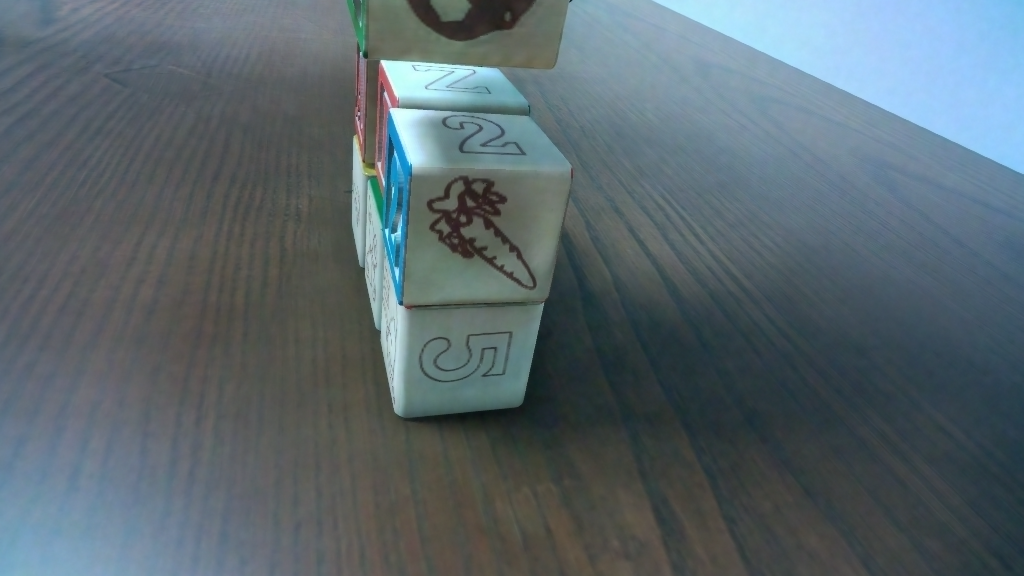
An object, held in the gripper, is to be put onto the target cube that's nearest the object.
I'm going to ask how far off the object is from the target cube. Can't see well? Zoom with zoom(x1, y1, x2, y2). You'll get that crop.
zoom(120, 0, 580, 460)
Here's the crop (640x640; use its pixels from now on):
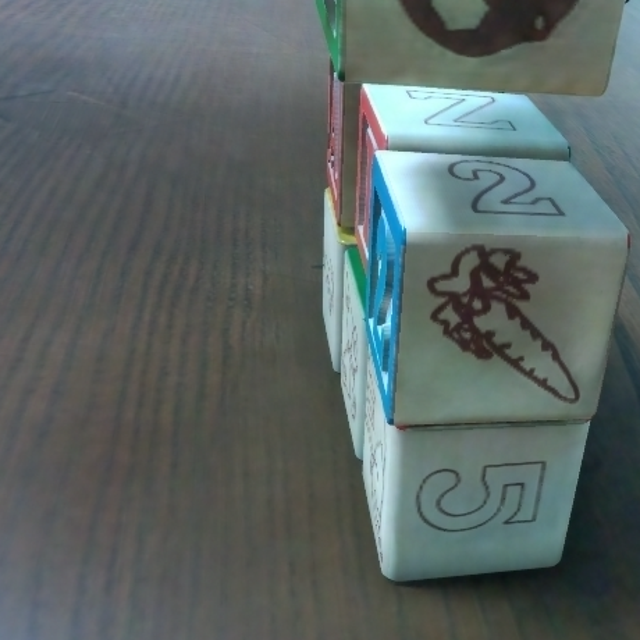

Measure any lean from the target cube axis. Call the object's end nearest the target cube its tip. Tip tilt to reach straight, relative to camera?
5° toward the camera.

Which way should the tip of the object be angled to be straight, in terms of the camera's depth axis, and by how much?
Toward the camera, 5°

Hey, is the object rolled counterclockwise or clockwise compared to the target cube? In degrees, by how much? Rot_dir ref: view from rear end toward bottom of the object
1° counterclockwise

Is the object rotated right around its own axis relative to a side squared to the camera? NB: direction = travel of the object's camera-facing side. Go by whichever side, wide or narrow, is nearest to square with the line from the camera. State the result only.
yes

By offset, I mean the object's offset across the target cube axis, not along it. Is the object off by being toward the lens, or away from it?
Toward the lens, 1.8 mm.

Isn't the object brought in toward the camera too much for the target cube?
Yes

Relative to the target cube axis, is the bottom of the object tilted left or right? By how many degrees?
0°

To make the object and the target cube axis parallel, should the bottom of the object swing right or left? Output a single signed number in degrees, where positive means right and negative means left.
0
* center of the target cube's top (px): (496, 187)
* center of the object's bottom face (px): (451, 51)
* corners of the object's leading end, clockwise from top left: (314, 3), (536, 22), (605, 103), (338, 89)
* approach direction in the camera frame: [-0.15, 0.83, 0.54]
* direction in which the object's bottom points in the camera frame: [-0.16, 0.78, 0.61]
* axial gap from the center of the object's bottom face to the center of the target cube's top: 17.1 mm
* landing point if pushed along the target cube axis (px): (439, 184)
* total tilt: 5°
